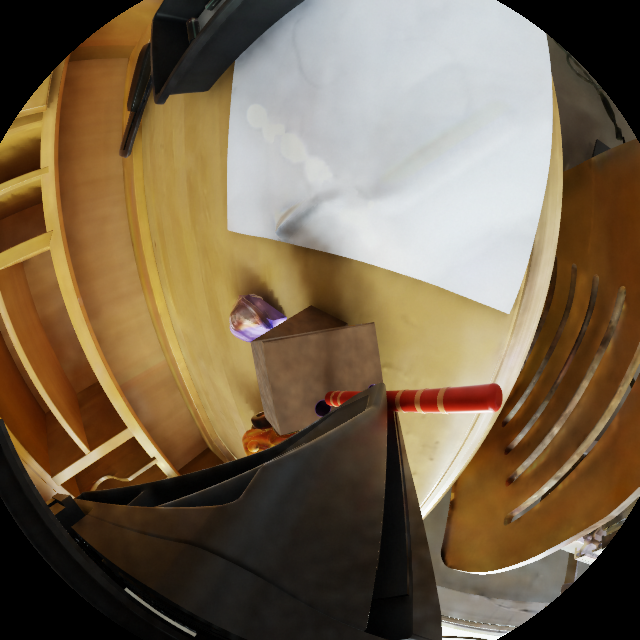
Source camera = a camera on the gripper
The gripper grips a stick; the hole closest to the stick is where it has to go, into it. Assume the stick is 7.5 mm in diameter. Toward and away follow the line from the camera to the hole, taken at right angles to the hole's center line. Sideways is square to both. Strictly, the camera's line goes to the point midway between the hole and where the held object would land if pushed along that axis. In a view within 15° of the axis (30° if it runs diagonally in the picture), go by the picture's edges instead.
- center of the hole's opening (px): (323, 408)
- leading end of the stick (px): (330, 398)
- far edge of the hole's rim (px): (329, 411)
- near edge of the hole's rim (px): (316, 405)
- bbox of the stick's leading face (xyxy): [323, 391, 336, 405]
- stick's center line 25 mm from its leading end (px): (358, 399)
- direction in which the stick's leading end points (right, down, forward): [-0.43, 0.24, 0.87]
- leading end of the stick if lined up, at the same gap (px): (325, 409)
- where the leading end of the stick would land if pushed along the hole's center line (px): (327, 397)
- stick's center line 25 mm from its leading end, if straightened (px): (357, 409)
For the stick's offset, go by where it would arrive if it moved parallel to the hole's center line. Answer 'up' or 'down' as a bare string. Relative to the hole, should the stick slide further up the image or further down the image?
down
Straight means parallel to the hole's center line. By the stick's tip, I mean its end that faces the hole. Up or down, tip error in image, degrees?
Down 9°
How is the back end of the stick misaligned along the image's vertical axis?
Tilted up
